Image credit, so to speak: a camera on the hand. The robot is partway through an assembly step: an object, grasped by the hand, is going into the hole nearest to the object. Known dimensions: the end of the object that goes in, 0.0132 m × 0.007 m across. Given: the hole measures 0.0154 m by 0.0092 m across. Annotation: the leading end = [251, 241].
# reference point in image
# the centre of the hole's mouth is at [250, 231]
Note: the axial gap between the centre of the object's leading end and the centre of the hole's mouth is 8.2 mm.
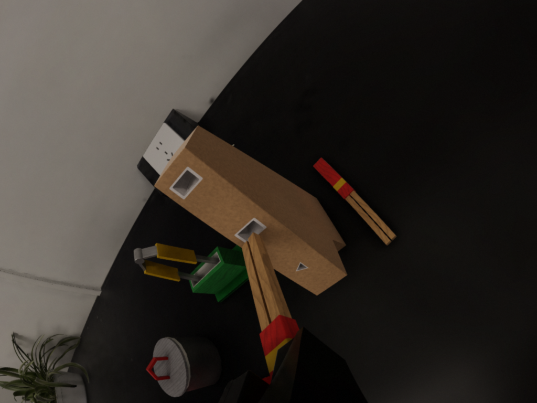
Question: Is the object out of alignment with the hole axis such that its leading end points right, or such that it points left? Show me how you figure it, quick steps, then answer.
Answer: Leading end at [251, 241]
50 mm back along its center line: [268, 297]
If it were straight, that would be at [255, 306]
The difference has a component of 12.7 px right
At about 2.07 px/mm, that's 12.7 / 2.07 = 6.1 mm
Its tail end leans asin(6.1 / 50) = 7° that way, so its leading end points left
Answer: left
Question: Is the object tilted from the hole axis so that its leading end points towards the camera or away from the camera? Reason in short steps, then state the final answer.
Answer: If it were straight, the object would be seen about 40° from end-on
It's seen about 34° from end-on
Its tail end leans 40 - 34 = 6° towards the camera, so its leading end points away from the camera
Answer: away
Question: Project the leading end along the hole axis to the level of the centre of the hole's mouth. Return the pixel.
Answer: [251, 233]
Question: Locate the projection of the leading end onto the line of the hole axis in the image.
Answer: [250, 239]
